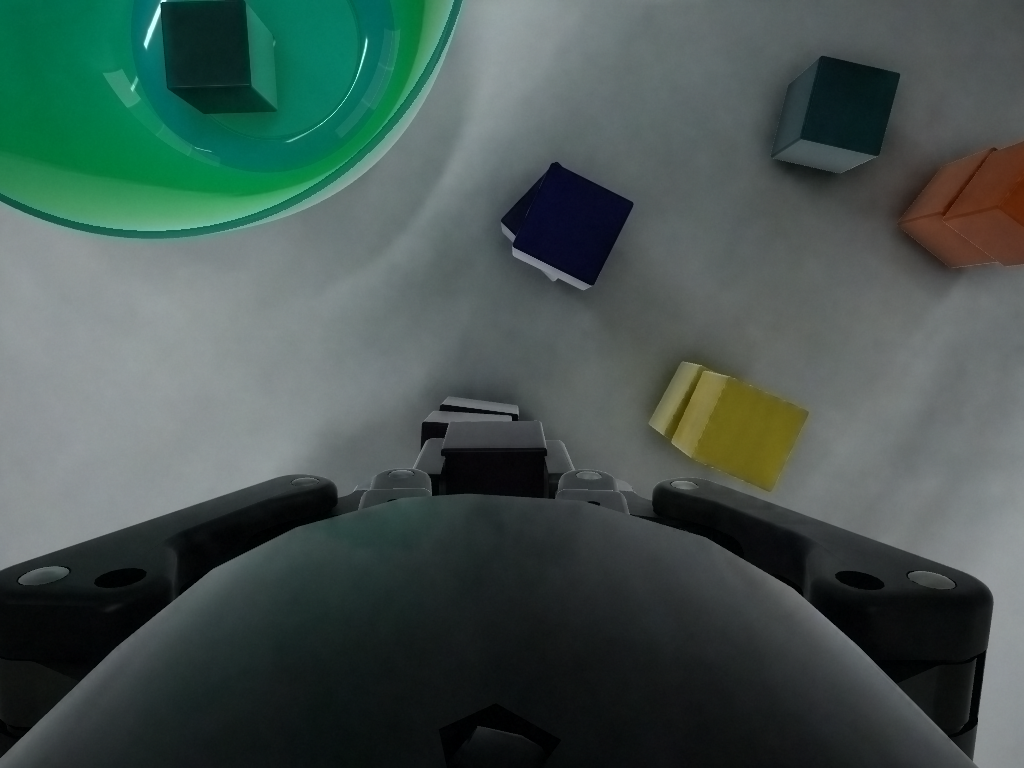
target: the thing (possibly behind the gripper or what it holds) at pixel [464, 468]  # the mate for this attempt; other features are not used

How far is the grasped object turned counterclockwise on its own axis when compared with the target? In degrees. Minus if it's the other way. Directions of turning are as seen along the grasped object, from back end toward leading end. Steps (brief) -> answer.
Across its leading end, its midline runs from (449,464) to (541,464)
Matched to the target, that would run from (449,461) to (541,467)
So it's rolled about 4° counterclockwise
Final answer: 4

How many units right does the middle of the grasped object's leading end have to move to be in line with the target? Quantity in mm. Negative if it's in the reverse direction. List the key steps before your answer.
Leading end at (495,464), target at (464,468)
Gap along the axis ≈ 3.4 mm
Pushed straight on, it lands at (495,462)
Its miss has a component of 31.9 px right
Scale that way ≈ 3.52 px/mm
Offset = 31.9 / 3.52 = 9.1 mm
Final answer: -9.1

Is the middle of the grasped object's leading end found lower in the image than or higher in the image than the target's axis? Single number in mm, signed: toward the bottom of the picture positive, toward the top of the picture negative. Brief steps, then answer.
Leading end at (495,464), target at (464,468)
Gap along the axis ≈ 3.4 mm
Pushed straight on, it lands at (495,462)
Its miss has a component of 6.9 px toward the top of the picture
Scale that way ≈ 3.47 px/mm
Offset = 6.9 / 3.47 = 2.0 mm
Final answer: -2.0

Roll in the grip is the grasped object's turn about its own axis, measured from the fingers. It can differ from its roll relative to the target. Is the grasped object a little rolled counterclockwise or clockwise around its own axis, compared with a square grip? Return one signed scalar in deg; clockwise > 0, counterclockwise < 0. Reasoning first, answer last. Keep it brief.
Across its leading end, its midline runs from (449,464) to (541,464)
Square in the fingers, that would run from (449,464) to (541,465)
So it's rolled about 1° counterclockwise
Final answer: -1

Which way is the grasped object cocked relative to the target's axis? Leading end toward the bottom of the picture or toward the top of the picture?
Up

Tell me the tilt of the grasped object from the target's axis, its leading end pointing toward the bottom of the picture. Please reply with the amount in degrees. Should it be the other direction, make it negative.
-7

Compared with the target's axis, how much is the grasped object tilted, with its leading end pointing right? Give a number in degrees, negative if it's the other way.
-1

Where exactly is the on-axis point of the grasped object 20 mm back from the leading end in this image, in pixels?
(494,491)

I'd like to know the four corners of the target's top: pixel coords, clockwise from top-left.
(421,421), (512,427), (506,516), (416,510)

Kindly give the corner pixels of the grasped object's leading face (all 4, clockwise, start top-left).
(448,420), (541,420), (540,507), (450,507)

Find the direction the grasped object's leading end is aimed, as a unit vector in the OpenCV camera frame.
[-0.02, -0.21, 0.98]

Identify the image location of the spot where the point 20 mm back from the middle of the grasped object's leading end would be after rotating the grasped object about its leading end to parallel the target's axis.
(493,481)
